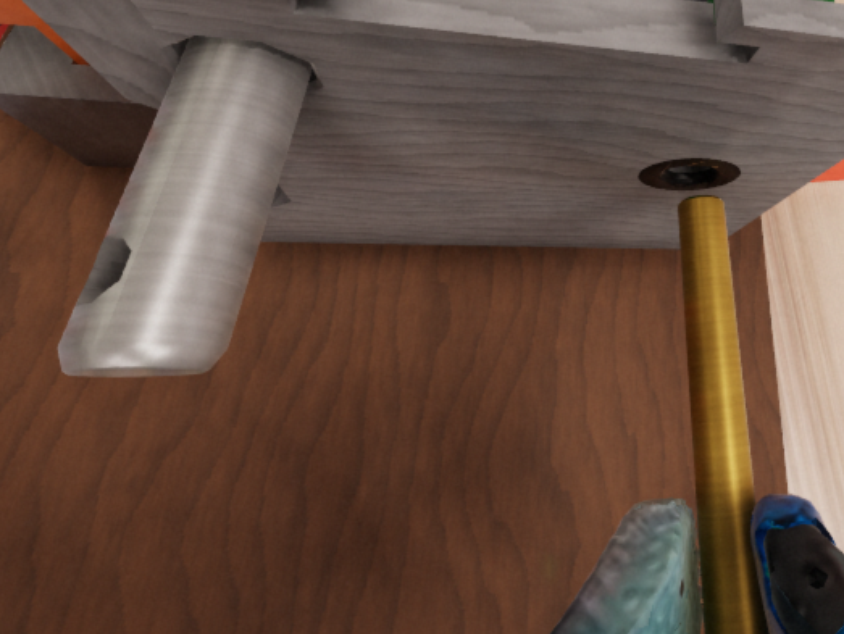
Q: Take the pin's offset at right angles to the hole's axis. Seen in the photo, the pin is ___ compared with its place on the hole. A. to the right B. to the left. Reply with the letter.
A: A
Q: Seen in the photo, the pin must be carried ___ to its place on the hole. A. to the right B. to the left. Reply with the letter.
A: B
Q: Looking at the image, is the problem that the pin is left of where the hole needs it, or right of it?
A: It's right of it.
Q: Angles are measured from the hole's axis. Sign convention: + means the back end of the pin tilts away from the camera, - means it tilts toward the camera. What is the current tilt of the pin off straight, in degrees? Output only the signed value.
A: -3
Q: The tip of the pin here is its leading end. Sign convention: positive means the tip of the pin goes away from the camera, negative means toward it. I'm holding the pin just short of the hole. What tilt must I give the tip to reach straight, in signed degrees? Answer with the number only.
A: -3
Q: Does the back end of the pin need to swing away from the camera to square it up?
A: Yes
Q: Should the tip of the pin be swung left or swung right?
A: It should be swung right.
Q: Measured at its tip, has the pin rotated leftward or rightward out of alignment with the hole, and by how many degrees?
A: Leftward, 3°
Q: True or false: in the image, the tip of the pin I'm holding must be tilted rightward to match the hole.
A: True
